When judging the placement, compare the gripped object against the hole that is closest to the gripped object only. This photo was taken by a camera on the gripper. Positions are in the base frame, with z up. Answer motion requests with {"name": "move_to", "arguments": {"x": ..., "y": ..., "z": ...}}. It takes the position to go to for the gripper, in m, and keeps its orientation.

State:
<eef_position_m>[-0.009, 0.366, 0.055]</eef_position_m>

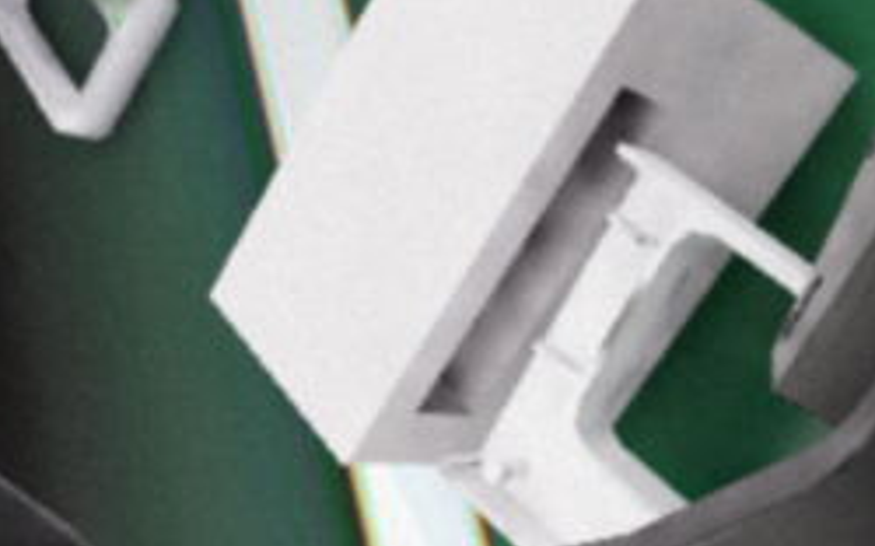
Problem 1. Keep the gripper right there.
{"name": "move_to", "arguments": {"x": -0.009, "y": 0.366, "z": 0.055}}
